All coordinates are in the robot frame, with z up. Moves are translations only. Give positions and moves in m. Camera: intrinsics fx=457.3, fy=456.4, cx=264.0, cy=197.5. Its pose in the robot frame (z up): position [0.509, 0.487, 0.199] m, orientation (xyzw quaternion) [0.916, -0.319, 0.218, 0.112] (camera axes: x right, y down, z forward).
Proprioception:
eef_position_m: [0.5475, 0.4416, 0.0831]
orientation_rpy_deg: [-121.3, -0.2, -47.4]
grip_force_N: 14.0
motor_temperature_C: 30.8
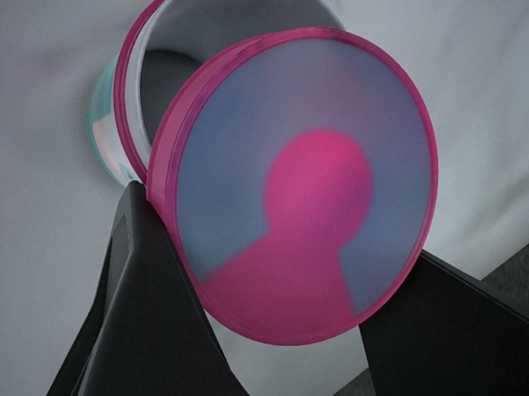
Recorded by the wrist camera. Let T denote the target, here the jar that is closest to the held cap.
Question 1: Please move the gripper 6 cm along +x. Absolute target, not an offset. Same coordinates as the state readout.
[0.6075, 0.4416, 0.0831]
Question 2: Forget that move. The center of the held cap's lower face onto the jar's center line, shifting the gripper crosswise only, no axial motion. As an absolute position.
[0.5593, 0.4606, 0.0831]
